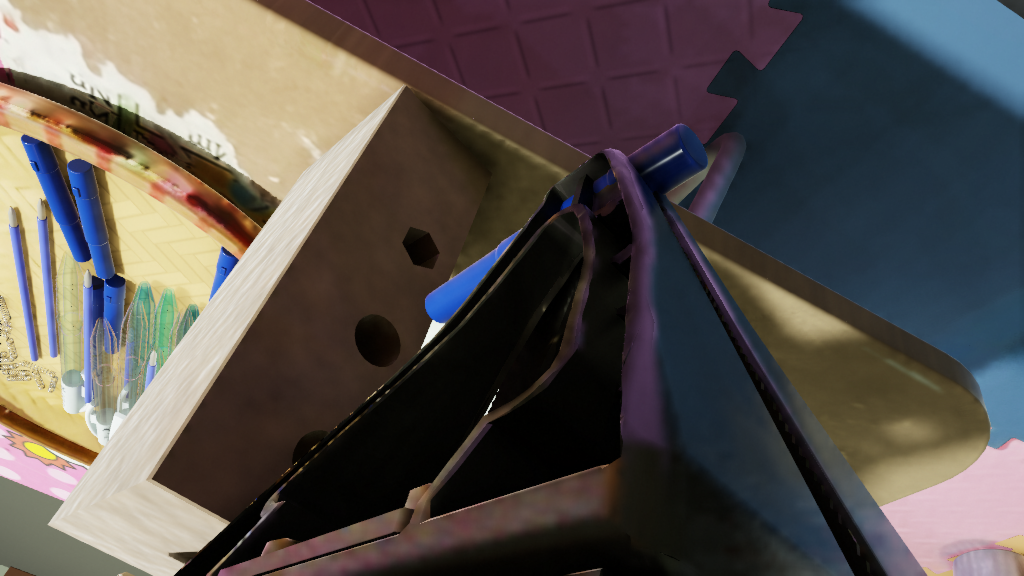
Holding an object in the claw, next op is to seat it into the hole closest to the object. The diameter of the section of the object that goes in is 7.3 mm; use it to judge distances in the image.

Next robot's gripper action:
Swing the object's rear end 4 degrees down in the image, pivoting on its leading end. Move the object 1.6 mm away from the camera. Then slide it straight in.
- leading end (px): (437, 308)
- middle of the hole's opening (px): (378, 340)
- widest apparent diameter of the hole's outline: 55 px
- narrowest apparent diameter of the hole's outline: 42 px
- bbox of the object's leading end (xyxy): [423, 293, 450, 324]
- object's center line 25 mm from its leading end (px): (530, 249)
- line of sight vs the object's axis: 46 degrees
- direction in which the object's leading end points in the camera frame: [-0.68, 0.41, 0.61]
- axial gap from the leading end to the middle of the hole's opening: 20.9 mm
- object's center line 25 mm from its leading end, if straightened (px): (535, 258)
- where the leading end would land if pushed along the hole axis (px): (372, 342)
